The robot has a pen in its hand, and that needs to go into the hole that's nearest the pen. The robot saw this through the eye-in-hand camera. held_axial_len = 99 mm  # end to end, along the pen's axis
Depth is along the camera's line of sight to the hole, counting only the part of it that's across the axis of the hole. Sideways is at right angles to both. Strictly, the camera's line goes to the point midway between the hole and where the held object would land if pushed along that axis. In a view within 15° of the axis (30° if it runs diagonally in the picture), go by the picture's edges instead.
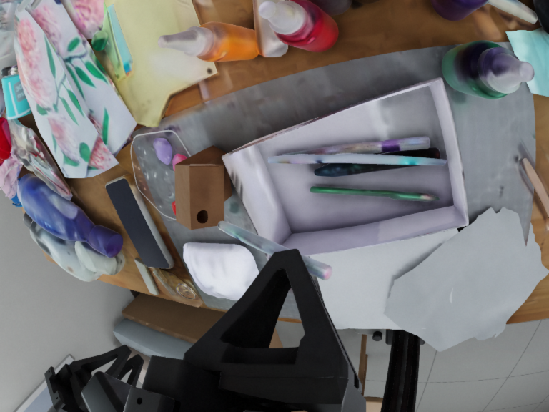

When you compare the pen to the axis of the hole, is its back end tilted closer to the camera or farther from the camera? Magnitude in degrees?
Farther, 5 degrees
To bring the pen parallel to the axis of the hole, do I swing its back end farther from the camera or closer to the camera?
Closer
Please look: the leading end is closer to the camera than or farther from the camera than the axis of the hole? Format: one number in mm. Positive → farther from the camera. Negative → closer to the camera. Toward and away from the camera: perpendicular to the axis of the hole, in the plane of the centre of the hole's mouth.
+3.1
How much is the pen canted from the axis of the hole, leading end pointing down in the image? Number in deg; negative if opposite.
-1
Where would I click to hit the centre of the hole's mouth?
(202, 216)
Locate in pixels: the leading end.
(220, 224)
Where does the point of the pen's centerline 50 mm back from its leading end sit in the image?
(264, 245)
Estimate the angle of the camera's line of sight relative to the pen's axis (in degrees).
37 degrees
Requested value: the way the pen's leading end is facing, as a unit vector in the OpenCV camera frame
[-0.69, -0.21, 0.69]
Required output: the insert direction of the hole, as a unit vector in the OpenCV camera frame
[-0.64, -0.16, 0.75]
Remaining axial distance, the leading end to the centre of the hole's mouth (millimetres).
24.7 mm
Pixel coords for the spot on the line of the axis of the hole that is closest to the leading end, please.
(216, 223)
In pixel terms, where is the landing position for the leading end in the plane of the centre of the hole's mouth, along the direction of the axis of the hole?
(206, 217)
